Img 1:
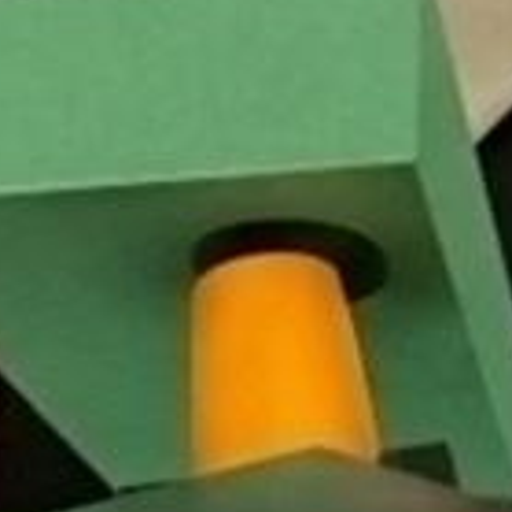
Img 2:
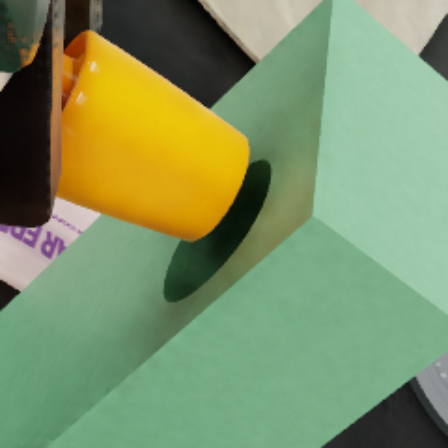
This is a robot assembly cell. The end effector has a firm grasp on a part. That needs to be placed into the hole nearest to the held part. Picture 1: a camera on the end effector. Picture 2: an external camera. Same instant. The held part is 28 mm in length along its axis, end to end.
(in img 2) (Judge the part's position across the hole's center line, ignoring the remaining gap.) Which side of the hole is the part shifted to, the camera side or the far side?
The camera side, 0.8 mm.
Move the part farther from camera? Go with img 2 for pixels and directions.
Yes
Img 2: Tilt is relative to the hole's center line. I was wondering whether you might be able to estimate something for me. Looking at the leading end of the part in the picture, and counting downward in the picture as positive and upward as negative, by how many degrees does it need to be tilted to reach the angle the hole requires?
+8.0°
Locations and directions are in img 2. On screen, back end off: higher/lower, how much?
Lower, 8.0°
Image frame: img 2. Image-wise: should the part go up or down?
Down
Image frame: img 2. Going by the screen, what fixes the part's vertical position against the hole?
Bring it lower
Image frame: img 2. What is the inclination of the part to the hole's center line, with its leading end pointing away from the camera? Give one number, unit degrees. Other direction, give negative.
4.4
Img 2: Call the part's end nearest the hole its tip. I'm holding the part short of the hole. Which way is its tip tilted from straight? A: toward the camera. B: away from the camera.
B
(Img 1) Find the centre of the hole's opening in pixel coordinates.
(290,266)
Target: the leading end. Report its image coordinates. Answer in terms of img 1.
(265,281)
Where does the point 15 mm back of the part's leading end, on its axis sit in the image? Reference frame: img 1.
(282,420)
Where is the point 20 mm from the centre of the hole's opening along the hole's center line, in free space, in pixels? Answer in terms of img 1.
(282,446)
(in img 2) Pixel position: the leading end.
(217,188)
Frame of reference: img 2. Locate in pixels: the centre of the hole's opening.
(217,229)
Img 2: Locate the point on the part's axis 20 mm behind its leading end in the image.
(73,114)
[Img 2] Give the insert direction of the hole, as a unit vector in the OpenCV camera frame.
[0.70, 0.59, 0.40]
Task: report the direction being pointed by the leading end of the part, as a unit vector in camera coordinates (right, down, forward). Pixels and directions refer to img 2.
[0.74, 0.46, 0.48]
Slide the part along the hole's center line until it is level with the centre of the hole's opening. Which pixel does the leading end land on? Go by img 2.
(238,203)
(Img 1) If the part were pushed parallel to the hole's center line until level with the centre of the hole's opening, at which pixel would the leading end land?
(267,250)
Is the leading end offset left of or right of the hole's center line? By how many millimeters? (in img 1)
Left, 2.5 mm
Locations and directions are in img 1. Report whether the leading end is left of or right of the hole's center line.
Left
